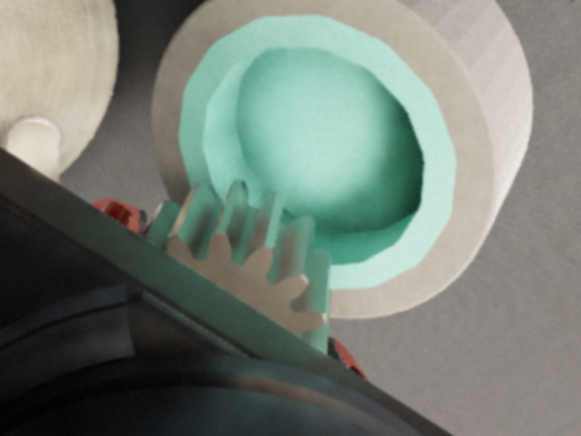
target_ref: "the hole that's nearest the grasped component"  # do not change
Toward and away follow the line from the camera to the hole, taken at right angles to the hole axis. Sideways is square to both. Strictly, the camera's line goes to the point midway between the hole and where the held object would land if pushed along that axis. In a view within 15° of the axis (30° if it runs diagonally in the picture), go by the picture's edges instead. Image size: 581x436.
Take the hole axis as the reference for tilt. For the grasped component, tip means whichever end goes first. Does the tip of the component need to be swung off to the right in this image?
Yes.
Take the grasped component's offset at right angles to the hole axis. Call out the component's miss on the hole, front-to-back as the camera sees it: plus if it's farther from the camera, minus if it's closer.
+26.6 mm
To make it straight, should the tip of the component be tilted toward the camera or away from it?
The tip should be tilted 16° toward the camera.
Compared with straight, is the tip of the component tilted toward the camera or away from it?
The tip is tilted 16° away from the camera.
